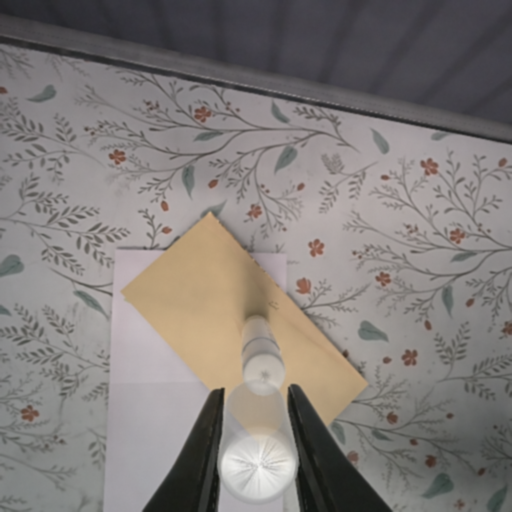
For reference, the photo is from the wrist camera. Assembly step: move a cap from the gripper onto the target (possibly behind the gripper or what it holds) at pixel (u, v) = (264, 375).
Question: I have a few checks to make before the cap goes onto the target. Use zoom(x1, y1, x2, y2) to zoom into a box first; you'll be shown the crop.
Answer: zoom(150, 330, 330, 510)
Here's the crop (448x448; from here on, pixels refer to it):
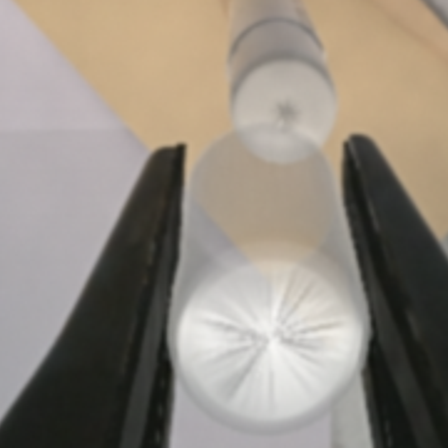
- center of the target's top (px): [285, 114]
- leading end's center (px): [262, 199]
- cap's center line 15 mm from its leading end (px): [266, 271]
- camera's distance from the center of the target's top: 13.5 cm
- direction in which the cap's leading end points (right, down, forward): [-0.04, -0.01, 1.00]
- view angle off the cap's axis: 34°
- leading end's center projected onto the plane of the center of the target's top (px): [257, 128]
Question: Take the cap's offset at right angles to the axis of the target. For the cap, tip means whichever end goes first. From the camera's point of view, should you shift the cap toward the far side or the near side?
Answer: The near side
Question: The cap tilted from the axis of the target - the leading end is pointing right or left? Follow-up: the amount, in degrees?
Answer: 1° right
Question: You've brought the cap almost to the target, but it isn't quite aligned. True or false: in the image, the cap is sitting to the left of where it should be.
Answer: True
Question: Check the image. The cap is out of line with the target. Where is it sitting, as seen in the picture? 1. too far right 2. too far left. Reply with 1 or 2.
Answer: 2
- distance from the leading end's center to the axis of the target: 6.6 mm
